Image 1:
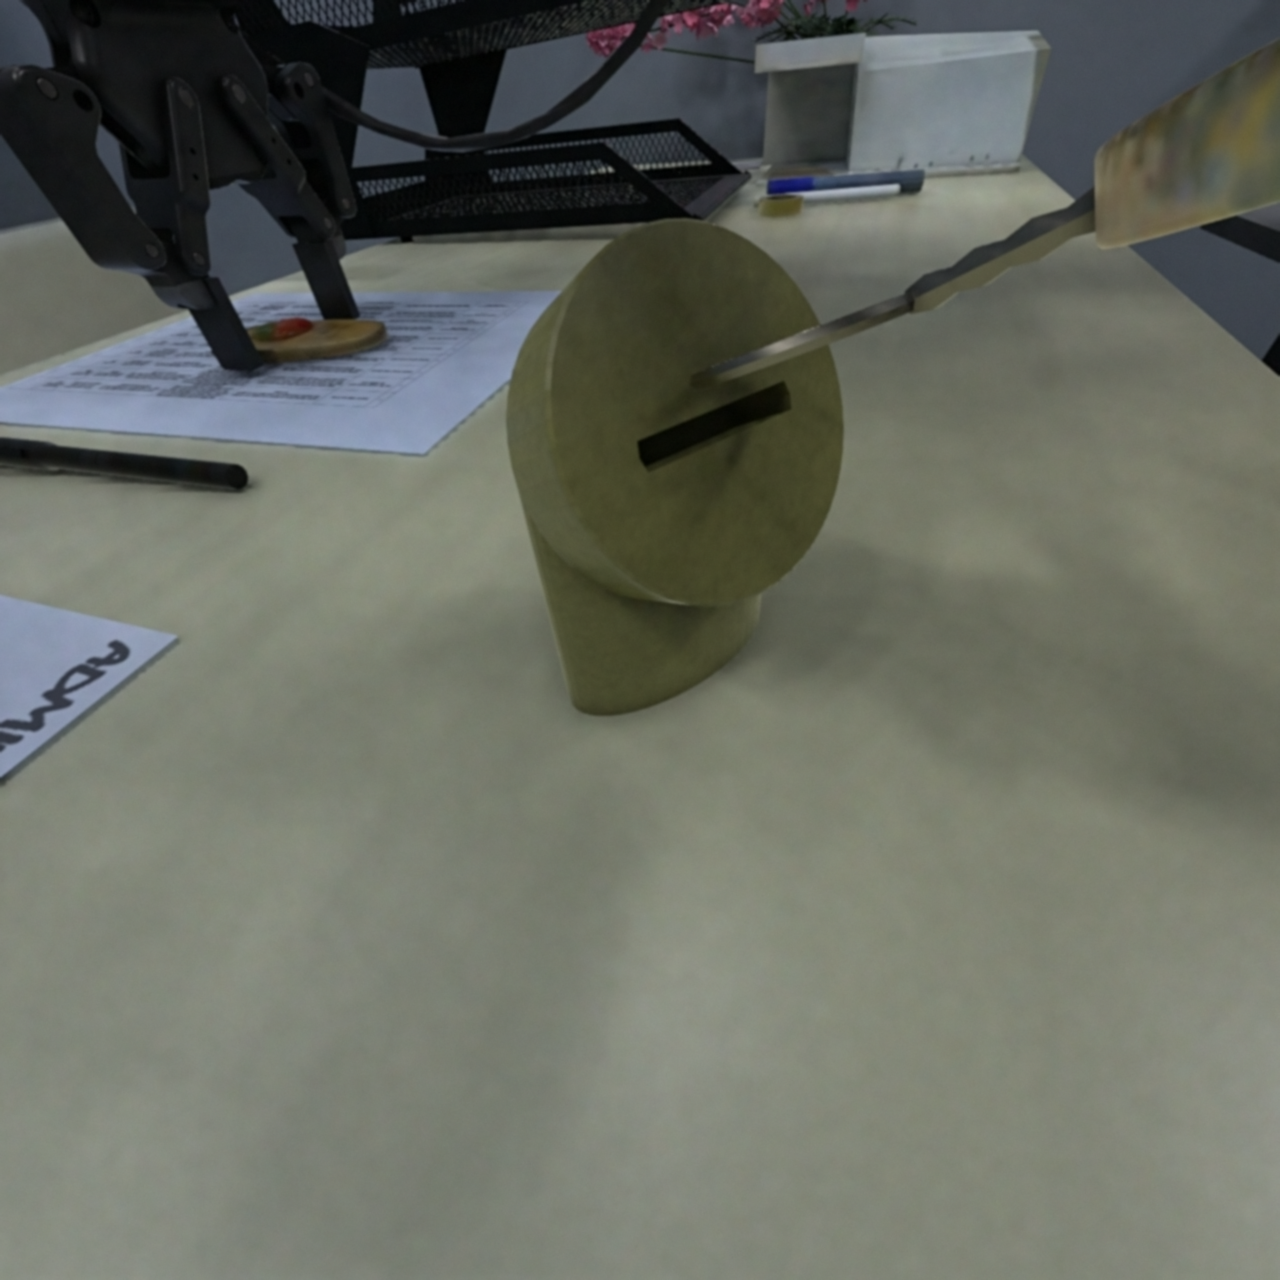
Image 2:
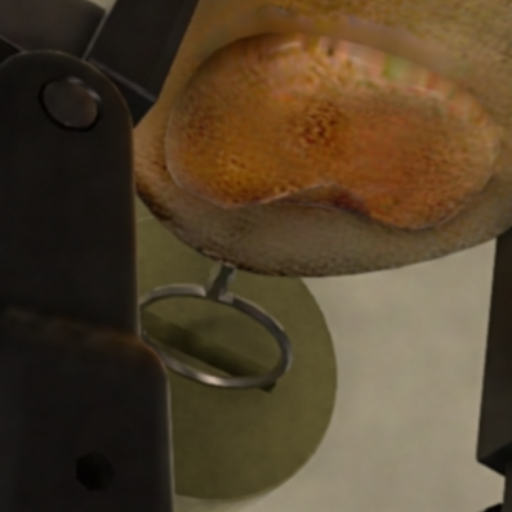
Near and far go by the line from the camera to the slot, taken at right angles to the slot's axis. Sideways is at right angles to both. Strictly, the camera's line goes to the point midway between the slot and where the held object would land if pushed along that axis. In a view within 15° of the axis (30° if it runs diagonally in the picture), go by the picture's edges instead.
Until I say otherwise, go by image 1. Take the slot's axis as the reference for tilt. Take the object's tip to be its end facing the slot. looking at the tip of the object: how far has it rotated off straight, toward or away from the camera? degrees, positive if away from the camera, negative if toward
+2°
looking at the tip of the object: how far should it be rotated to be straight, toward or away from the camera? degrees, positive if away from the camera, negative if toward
-2°
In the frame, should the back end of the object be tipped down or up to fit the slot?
up
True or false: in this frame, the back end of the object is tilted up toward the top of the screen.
False
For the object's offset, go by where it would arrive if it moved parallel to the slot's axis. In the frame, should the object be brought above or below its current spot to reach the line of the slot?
Below
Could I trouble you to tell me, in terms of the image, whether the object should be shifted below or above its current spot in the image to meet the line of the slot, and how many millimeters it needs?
Below, 6 mm
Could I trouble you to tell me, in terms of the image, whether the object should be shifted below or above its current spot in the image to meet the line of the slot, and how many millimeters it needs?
Below, 6 mm
